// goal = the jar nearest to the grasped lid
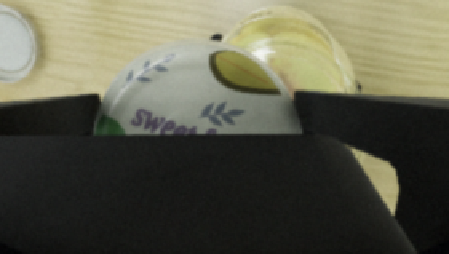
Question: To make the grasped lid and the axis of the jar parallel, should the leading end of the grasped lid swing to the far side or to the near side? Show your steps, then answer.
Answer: If it were straight, the grasped lid would be seen about 25° from end-on
It's seen about 22° from end-on
Its tail end leans 25 - 22 = 3° to the near side, so its leading end points to the far side
=> near side
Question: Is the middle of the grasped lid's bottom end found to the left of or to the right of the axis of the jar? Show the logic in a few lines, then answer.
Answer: Leading end at (195, 137), jar at (272, 136)
Gap along the axis ≈ 8.2 mm
Pushed straight on, it lands at (200, 127)
Its miss has a component of 70.9 px left
Scale that way ≈ 3.28 px/mm
Offset = 70.9 / 3.28 = 21.6 mm
=> left
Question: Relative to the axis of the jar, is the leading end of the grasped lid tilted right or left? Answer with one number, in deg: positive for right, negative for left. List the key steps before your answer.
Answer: Leading end at (195, 137)
10 mm back along its center line: (195, 151)
If it were straight, that would be at (188, 151)
The difference has a component of 6.1 px right
At about 3.64 px/mm, that's 6.1 / 3.64 = 1.7 mm
Its tail end leans asin(1.7 / 10) = 10° that way, so its leading end points left
=> -10
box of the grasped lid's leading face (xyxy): [98, 38, 298, 224]
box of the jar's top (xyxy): [185, 48, 369, 214]
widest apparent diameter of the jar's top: 185 px
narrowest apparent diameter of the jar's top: 164 px
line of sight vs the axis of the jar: 22 deg
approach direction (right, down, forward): [0.26, -0.28, 0.92]
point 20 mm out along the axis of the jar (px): (270, 165)
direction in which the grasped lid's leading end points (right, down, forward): [0.09, -0.28, 0.96]
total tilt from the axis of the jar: 10 deg
